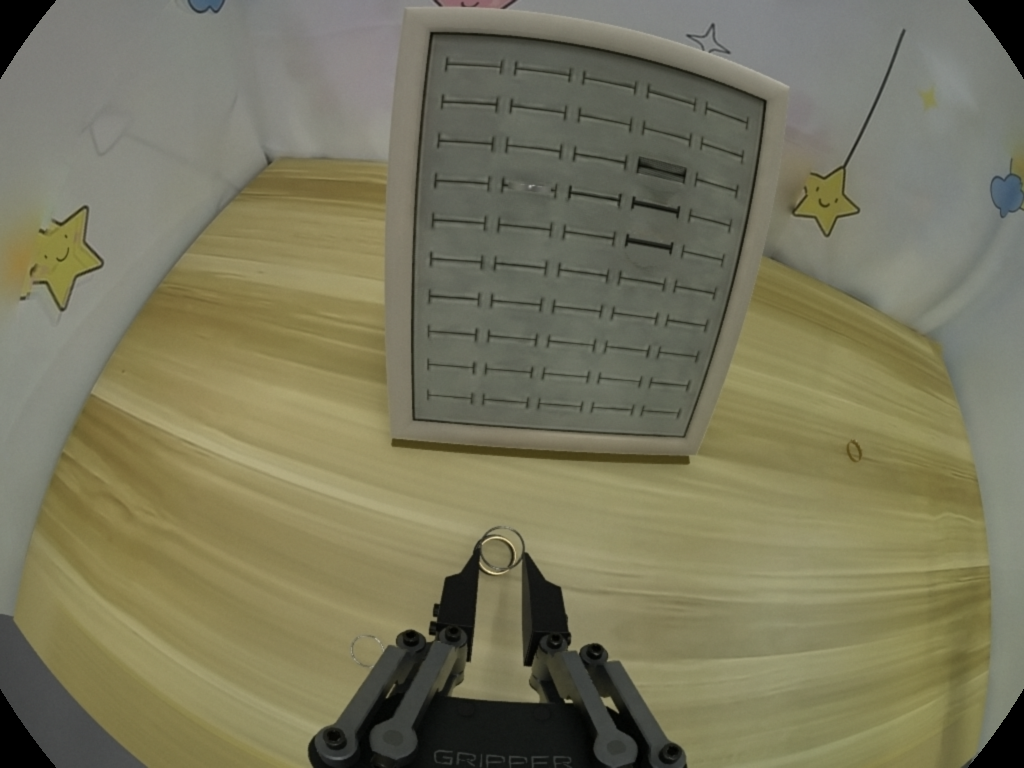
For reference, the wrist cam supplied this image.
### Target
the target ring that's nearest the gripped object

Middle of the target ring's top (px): (497, 555)
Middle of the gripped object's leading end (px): (502, 548)
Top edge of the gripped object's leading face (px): (502, 525)
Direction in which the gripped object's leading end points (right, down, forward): [-0.07, 0.30, 0.95]
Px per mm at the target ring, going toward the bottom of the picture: 1.8
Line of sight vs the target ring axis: 8 degrees
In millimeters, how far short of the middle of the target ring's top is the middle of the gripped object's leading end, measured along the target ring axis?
Hard to tell from nearly end-on: roughly 17 to 40 mm. A look from the side would help.
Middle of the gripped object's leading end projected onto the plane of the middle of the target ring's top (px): (496, 555)
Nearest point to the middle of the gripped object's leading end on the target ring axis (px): (502, 547)
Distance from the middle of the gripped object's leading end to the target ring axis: 0.4 mm
